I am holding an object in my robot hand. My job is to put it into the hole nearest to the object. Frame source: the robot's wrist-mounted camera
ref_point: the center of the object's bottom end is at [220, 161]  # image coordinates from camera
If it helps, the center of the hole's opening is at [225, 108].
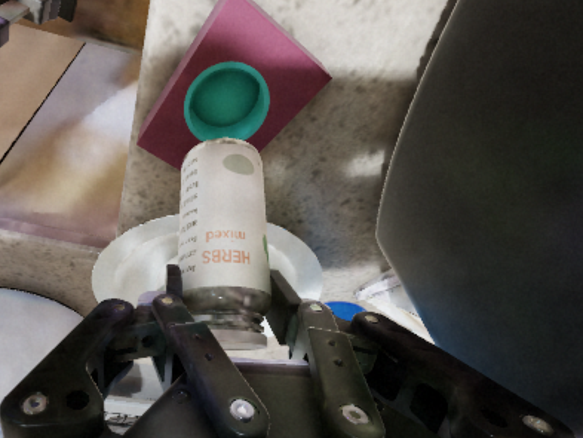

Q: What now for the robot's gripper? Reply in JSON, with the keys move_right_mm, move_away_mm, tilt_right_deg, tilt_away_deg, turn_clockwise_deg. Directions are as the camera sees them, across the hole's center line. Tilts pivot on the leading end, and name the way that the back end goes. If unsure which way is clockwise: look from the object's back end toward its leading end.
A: {"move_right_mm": 6.4, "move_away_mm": -13.5, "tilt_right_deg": 4, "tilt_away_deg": -20, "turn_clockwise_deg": 0}
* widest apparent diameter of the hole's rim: 79 px
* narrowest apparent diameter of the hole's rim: 70 px
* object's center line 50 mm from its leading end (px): [222, 239]
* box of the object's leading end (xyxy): [184, 135, 259, 182]
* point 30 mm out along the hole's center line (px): [228, 131]
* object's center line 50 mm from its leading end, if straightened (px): [225, 218]
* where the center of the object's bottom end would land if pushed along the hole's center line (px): [218, 129]
